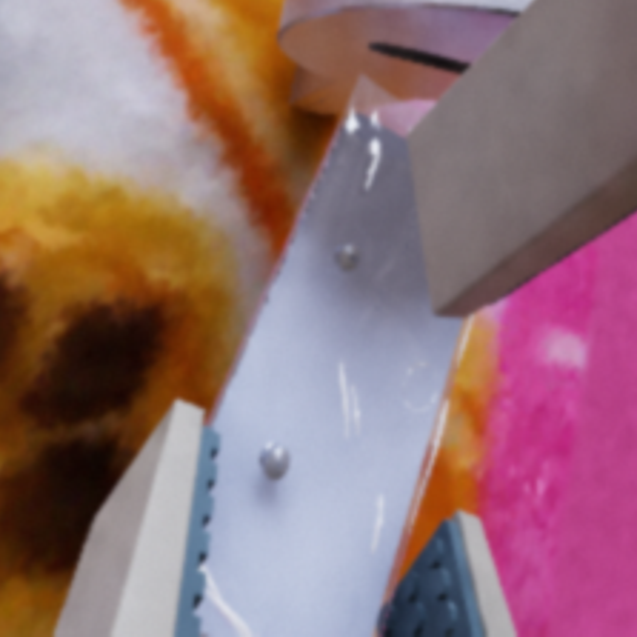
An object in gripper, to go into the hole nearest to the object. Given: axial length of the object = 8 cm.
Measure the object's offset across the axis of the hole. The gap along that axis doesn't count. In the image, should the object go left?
No

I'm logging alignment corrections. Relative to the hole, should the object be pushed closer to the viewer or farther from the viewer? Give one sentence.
It should be pushed closer to the viewer.

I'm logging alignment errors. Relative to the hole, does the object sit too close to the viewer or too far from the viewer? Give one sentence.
It sits too far from the viewer.

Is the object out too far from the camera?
Yes

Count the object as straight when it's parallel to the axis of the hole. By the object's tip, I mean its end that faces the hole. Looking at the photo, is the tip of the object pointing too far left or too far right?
It's pointing too far right.

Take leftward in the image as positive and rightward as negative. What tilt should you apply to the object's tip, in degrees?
15°

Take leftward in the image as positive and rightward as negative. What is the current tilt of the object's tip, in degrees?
-15°

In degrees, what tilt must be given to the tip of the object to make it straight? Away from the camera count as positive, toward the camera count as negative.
-8°

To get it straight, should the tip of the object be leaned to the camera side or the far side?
Lean it 8° to the camera side.
